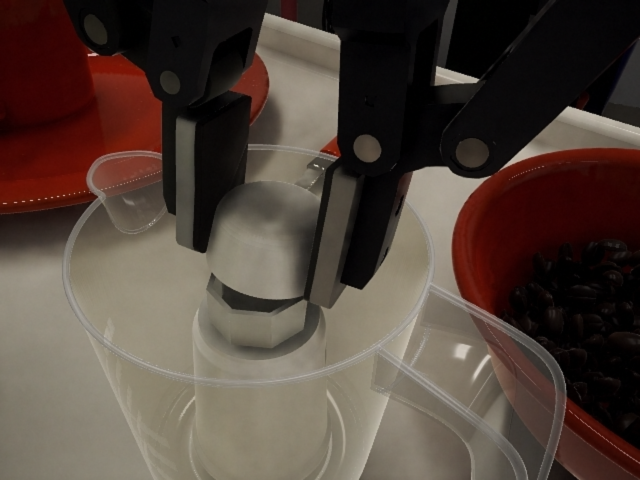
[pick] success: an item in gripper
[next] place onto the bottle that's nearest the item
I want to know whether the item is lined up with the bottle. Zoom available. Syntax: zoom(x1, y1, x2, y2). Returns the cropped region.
zoom(160, 140, 380, 360)
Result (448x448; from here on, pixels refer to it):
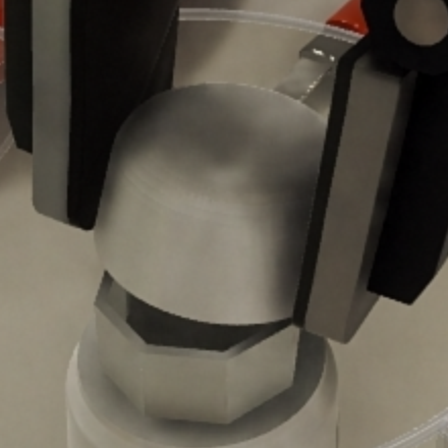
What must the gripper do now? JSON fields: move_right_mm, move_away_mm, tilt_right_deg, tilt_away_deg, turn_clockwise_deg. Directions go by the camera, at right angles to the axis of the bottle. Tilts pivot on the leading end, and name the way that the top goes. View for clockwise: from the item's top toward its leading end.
{"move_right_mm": -2.9, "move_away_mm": -5.4, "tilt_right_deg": -7, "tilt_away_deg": -3, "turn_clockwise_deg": 0}
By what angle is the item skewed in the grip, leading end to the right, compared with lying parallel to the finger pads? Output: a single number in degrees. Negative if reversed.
0
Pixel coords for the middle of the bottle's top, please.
(200, 284)
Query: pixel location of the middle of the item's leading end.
(223, 238)
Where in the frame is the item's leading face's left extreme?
(93, 229)
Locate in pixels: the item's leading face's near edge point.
(226, 324)
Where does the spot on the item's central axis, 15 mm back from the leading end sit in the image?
(237, 139)
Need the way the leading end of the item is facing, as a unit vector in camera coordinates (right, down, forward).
[-0.16, 0.80, 0.57]
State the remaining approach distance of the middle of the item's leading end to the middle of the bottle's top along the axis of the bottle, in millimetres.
3 mm
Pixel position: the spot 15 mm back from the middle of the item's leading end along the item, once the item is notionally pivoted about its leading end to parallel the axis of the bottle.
(221, 143)
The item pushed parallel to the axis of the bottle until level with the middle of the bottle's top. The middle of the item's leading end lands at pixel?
(223, 254)
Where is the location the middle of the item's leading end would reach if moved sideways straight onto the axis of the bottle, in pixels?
(200, 268)
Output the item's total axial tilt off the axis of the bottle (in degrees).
8°
